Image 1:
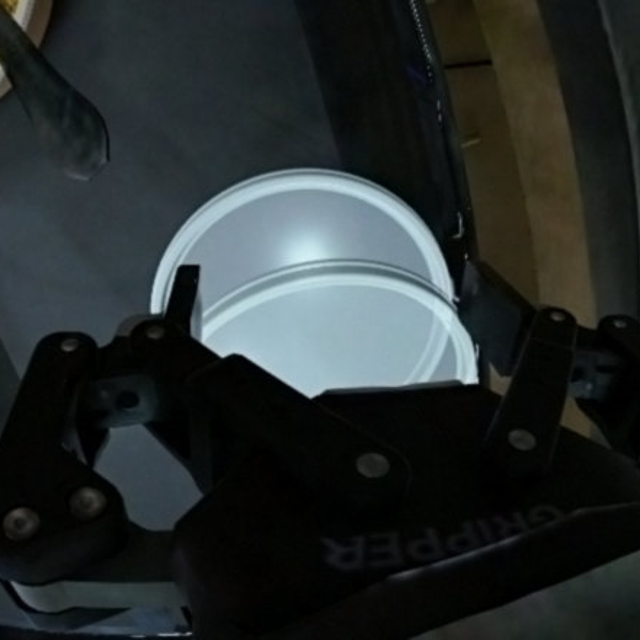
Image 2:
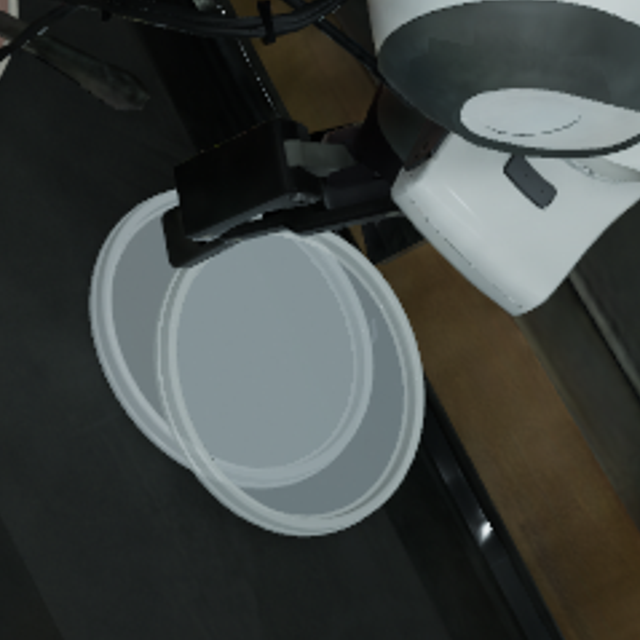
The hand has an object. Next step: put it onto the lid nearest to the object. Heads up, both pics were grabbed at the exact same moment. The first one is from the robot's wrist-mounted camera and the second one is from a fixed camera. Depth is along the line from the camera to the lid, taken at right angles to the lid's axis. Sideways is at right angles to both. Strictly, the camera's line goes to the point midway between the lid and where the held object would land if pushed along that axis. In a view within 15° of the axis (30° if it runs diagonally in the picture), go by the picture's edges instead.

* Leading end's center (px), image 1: (322, 398)
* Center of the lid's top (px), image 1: (305, 330)
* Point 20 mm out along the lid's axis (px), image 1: (311, 356)
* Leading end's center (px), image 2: (286, 376)
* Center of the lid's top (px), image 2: (240, 329)
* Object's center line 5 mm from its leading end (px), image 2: (294, 373)
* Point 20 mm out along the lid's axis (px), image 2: (268, 309)
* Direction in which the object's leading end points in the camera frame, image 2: [-0.59, 0.24, 0.77]
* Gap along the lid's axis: 11.4 mm
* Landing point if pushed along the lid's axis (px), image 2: (270, 387)
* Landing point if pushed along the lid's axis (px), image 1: (319, 382)
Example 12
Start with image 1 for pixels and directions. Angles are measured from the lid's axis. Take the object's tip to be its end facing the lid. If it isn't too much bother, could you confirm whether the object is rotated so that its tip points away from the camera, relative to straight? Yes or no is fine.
No
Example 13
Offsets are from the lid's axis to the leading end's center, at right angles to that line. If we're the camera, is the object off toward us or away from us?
away from us
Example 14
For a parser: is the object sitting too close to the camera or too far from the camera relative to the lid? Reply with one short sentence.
It is too far from the camera.
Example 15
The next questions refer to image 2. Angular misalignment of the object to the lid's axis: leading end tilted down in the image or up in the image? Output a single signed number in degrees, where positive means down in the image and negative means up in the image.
-9
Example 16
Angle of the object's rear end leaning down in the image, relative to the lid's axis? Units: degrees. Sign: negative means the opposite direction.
9
